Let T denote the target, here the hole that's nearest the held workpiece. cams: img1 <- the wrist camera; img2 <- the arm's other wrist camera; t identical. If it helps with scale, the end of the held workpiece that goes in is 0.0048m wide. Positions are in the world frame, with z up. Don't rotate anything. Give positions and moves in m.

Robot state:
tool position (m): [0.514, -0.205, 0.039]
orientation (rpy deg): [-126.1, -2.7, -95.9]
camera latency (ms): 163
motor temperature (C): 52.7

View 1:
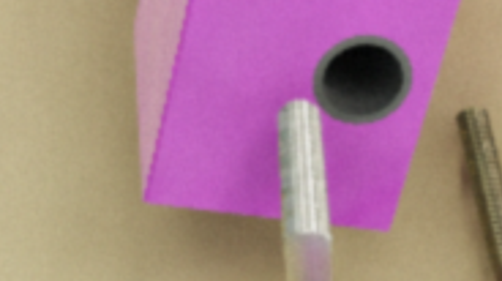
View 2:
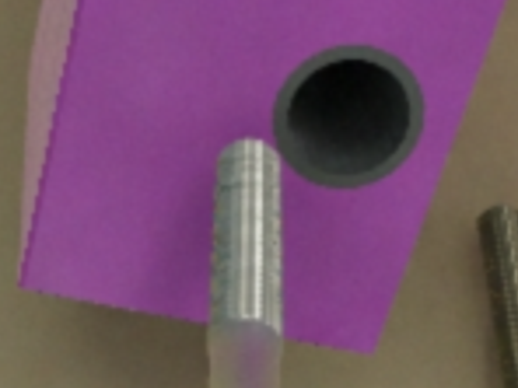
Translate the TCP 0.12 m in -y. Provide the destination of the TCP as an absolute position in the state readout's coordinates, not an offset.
[0.514, -0.325, 0.039]
